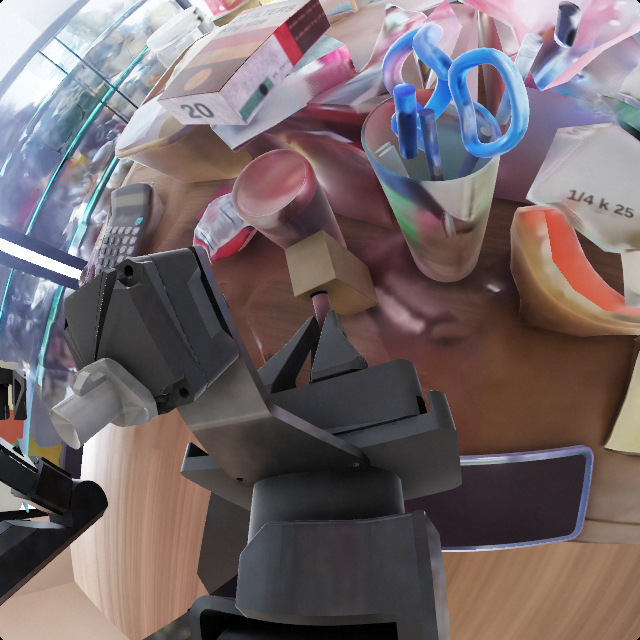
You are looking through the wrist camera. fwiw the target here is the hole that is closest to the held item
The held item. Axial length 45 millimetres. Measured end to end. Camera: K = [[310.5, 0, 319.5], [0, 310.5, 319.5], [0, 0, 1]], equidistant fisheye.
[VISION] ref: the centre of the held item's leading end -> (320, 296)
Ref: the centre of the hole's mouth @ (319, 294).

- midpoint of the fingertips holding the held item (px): (325, 320)
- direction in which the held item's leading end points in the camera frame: [-0.23, -0.93, 0.30]
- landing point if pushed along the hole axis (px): (318, 291)
